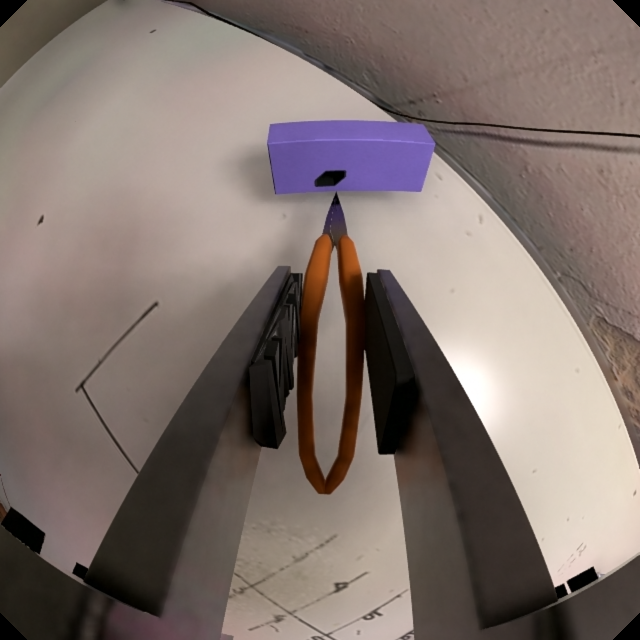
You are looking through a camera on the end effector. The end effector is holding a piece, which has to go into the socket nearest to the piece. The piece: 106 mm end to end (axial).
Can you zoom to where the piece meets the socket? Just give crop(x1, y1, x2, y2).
crop(270, 150, 380, 260)
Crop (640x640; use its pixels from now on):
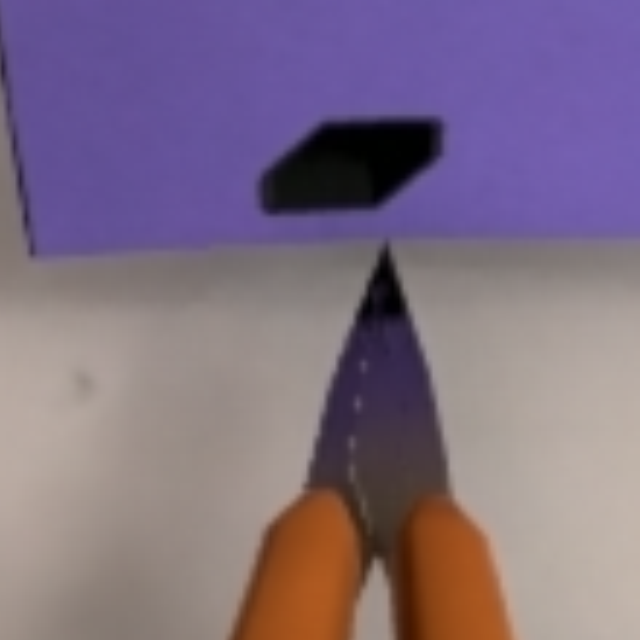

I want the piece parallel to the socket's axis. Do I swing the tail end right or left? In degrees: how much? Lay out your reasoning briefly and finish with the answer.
Leading end at (383, 244)
30 mm back along its center line: (375, 573)
If it were straight, that would be at (428, 570)
The difference has a component of 52.4 px left
At about 17.03 px/mm, that's 52.4 / 17.03 = 3.1 mm
Its tail end leans asin(3.1 / 30) = 6° that way, so its leading end points right
Answer: right, 6°

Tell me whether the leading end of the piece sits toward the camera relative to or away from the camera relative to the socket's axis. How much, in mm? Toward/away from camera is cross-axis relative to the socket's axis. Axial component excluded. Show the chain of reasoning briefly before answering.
Leading end at (383, 244), socket at (350, 166)
Gap along the axis ≈ 1.7 mm
Pushed straight in, it lands at (381, 229)
Its miss has a component of 66.6 px away from the camera
Scale that way ≈ 11.02 px/mm
Offset = 66.6 / 11.02 = 6.0 mm
Answer: away, 6.0 mm
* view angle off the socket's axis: 38°
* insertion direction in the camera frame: [-0.06, -0.90, 0.43]
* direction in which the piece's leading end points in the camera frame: [0.05, -0.90, 0.43]
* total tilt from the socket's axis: 6°
